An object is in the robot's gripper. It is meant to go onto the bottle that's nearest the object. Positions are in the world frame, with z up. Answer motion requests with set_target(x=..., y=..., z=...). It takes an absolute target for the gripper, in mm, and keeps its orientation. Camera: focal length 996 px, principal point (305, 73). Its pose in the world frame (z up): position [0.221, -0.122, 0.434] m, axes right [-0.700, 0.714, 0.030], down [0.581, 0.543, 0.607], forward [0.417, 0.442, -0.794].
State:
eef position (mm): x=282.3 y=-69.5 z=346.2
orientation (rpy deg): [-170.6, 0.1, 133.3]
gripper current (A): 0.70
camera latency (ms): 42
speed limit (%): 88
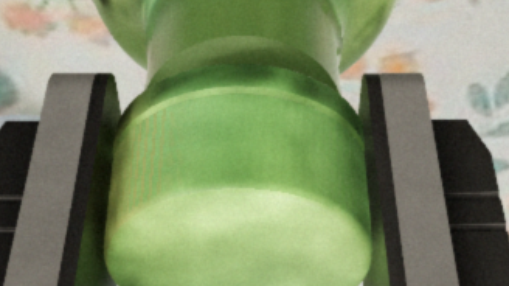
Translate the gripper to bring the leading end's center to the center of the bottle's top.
set_target(x=282.0, y=-69.6, z=341.1)
